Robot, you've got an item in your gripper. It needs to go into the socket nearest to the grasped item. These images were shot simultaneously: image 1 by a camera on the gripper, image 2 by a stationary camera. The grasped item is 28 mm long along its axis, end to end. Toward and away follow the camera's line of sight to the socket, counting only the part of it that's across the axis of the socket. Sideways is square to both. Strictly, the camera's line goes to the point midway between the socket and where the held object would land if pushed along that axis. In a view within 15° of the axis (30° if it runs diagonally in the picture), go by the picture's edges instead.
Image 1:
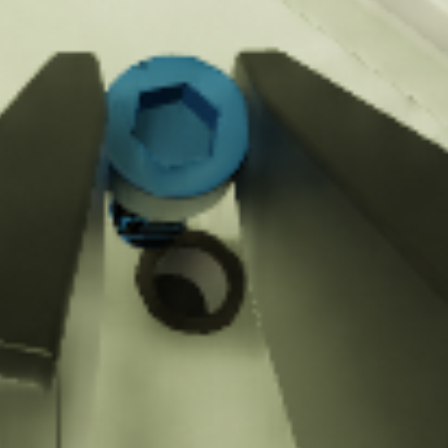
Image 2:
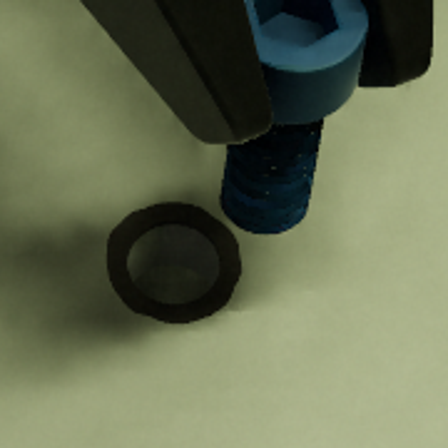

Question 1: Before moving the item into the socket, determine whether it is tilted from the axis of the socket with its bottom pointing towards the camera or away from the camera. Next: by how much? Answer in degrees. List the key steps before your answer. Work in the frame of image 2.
Bottom at [264, 202]
20 mm back along its center line: [286, 70]
If it were straight, that would be at [273, 103]
The difference has a component of 35.8 px away from the camera
At about 9.94 px/mm, that's 35.8 / 9.94 = 3.6 mm
Its tail end leans asin(3.6 / 20) = 10° that way, so its bottom points towards the camera
So: towards, 10 degrees

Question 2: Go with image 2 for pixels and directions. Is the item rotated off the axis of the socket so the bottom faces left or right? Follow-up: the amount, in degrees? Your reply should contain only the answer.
left, 3 degrees

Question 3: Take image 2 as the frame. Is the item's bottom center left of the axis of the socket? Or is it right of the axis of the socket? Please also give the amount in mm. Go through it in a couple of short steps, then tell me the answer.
Bottom at [264, 202], socket at [173, 262]
Gap along the axis ≈ 12.3 mm
Pushed straight in, it lands at [258, 259]
Its miss has a component of 84.4 px right
Scale that way ≈ 10.54 px/mm
Offset = 84.4 / 10.54 = 8.0 mm
So: right, 8.0 mm
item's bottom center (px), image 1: [148, 211]
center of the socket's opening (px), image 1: [191, 280]
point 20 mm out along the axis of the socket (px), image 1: [239, 213]
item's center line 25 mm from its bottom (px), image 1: [172, 135]
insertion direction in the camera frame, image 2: [-0.04, 0.38, 0.93]
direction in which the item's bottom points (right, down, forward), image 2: [-0.10, 0.53, 0.84]
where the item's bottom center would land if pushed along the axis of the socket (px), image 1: [125, 252]
